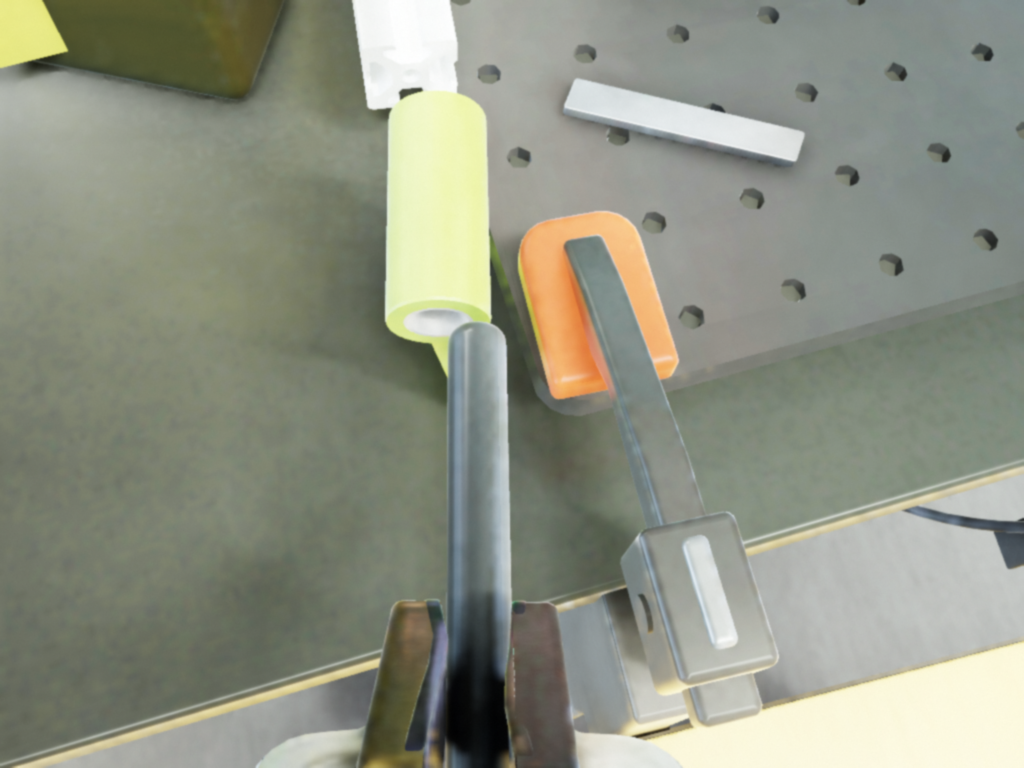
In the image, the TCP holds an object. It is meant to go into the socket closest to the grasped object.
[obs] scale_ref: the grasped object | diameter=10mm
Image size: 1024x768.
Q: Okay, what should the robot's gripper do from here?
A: Shift the object 6.7 mm left and 3.6 mm away from the camera. Then push it straight in.
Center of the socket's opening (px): (438, 322)
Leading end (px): (476, 328)
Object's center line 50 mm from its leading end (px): (478, 622)
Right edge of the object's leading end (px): (503, 328)
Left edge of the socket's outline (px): (407, 323)
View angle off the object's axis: 64°
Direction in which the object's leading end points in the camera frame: [-0.02, -0.92, 0.39]
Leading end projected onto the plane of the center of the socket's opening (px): (476, 313)
